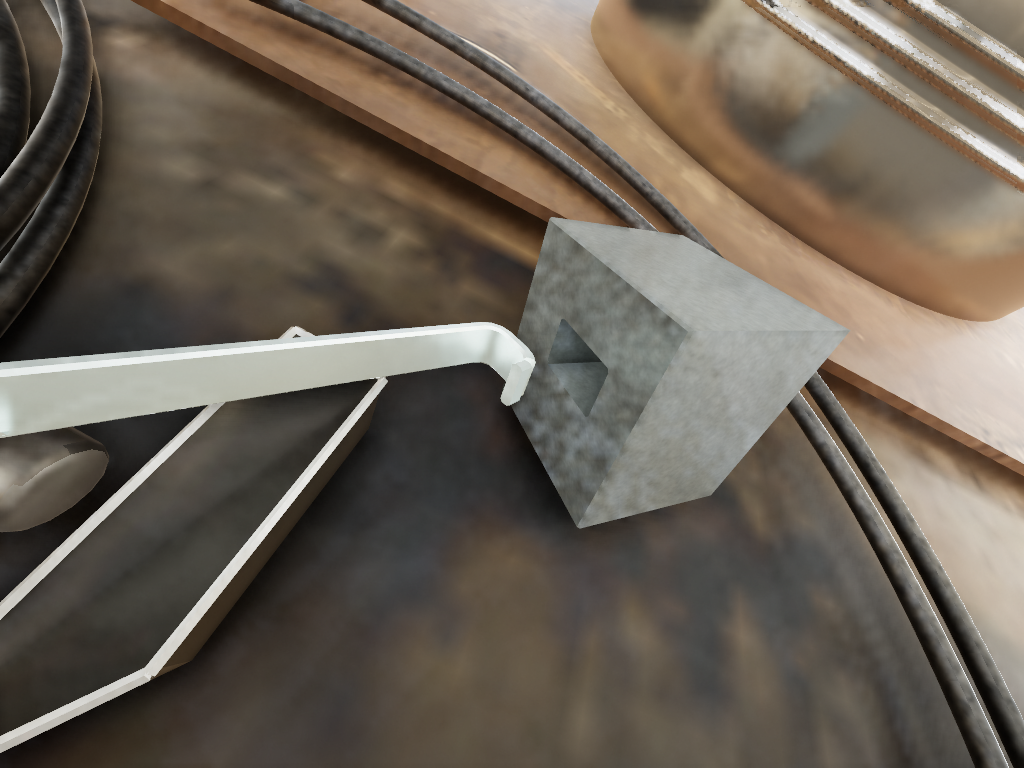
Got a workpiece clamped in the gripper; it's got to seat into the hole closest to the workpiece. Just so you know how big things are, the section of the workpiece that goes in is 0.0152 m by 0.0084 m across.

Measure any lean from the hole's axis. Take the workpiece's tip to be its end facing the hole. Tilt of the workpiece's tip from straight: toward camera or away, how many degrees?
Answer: Away, 14°
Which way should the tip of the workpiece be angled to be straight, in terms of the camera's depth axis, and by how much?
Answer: Toward the camera, 14°
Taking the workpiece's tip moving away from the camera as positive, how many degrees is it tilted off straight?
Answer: 14°
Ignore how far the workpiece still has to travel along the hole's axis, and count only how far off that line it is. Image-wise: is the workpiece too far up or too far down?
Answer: Too far up
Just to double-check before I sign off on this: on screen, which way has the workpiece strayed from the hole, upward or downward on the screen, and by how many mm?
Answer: Upward, 2 mm
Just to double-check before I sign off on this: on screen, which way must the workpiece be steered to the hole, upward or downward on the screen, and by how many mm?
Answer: Downward, 2 mm
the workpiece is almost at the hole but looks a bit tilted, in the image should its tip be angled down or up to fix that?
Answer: its tip should be angled down.
